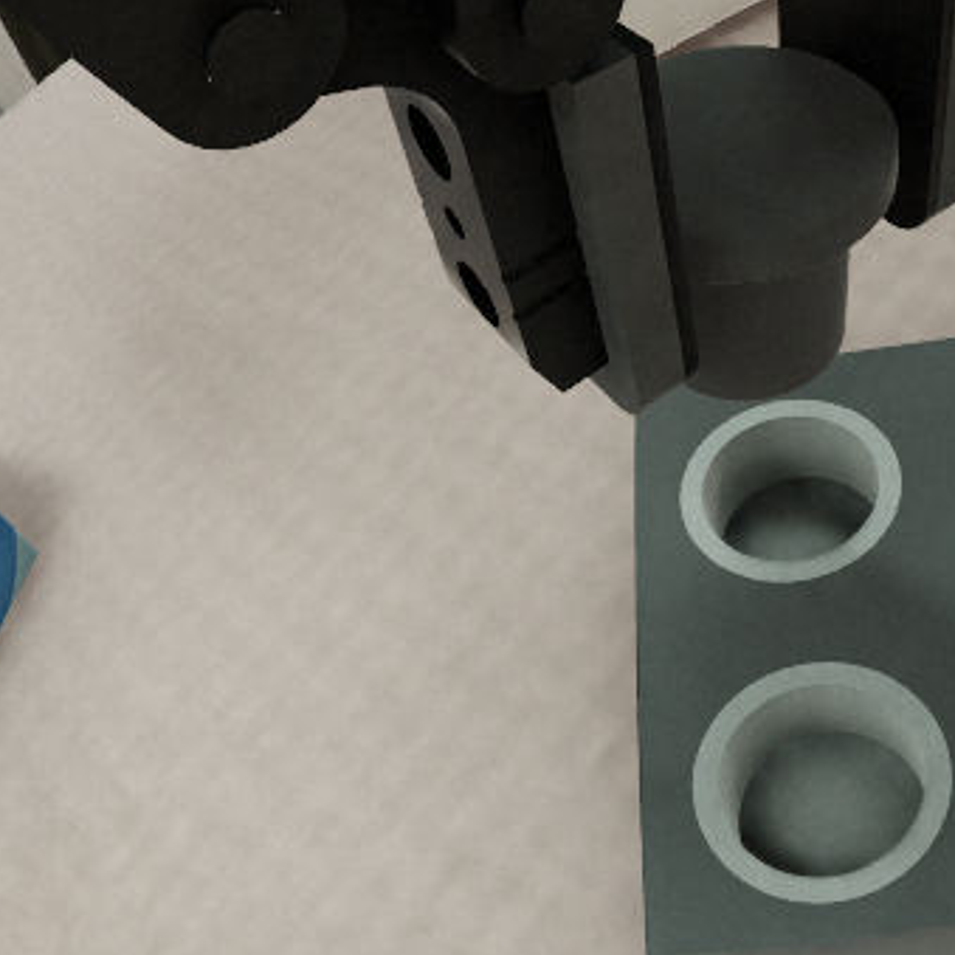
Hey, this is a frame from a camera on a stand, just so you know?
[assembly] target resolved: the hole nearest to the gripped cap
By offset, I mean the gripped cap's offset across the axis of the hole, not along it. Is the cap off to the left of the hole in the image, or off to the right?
It's off to the left.
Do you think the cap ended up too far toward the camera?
Yes
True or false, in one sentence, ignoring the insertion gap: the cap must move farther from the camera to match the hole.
True, it must move farther from the camera.
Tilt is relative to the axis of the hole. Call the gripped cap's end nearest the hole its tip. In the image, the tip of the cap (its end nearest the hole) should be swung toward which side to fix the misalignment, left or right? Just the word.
right
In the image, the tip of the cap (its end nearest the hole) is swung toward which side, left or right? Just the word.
left
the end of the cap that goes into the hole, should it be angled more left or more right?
right
